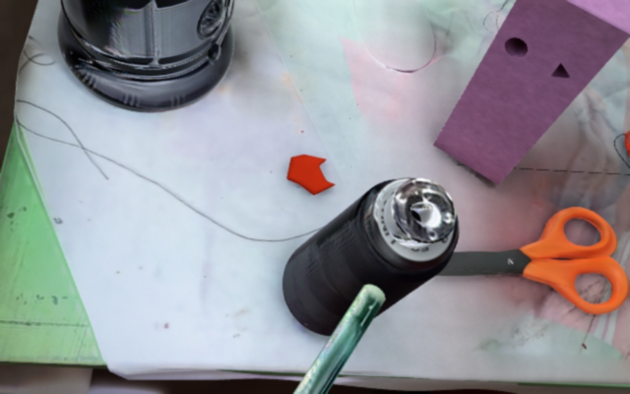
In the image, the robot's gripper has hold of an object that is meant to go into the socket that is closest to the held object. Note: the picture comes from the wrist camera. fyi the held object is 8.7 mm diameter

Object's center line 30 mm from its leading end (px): (328, 364)

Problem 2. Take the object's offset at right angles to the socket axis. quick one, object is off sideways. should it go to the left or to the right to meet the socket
to the left

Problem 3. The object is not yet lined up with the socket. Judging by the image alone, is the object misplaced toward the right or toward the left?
Toward the right
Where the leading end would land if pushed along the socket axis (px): (529, 51)

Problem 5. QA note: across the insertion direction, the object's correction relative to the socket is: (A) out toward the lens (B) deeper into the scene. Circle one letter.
B

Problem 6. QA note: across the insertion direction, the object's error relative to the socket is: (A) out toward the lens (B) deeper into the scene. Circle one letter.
A
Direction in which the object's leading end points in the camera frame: [0.55, -0.71, 0.45]
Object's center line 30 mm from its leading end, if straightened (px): (328, 364)
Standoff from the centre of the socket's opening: 0.1369 m
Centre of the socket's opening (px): (516, 47)
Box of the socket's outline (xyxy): [504, 37, 527, 57]
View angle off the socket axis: 41 deg
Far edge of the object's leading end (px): (372, 294)
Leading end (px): (375, 290)
